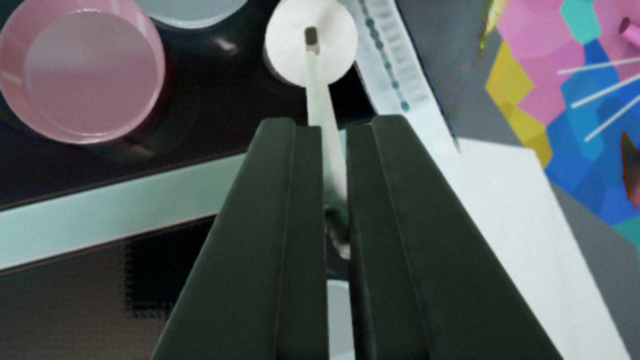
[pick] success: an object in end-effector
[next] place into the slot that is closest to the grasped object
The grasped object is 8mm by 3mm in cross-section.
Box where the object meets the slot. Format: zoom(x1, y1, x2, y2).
zoom(270, 10, 370, 110)
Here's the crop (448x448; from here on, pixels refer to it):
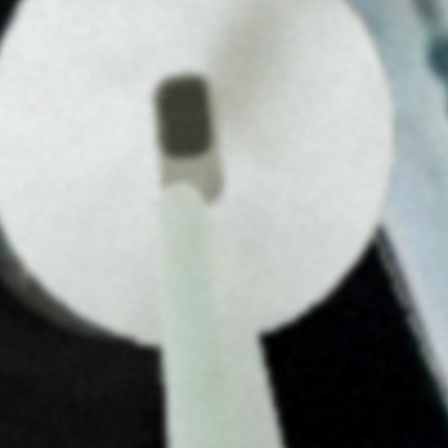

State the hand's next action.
Roll the object 24° clockwise, as seen from its rear end. Shift the object 0.0034 m up in the image. Then guide it straight in.
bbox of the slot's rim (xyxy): [153, 72, 223, 209]
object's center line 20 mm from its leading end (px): (209, 305)
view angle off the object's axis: 10°
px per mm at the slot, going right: 14.2
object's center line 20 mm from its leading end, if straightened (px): (209, 298)
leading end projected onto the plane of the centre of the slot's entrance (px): (191, 190)
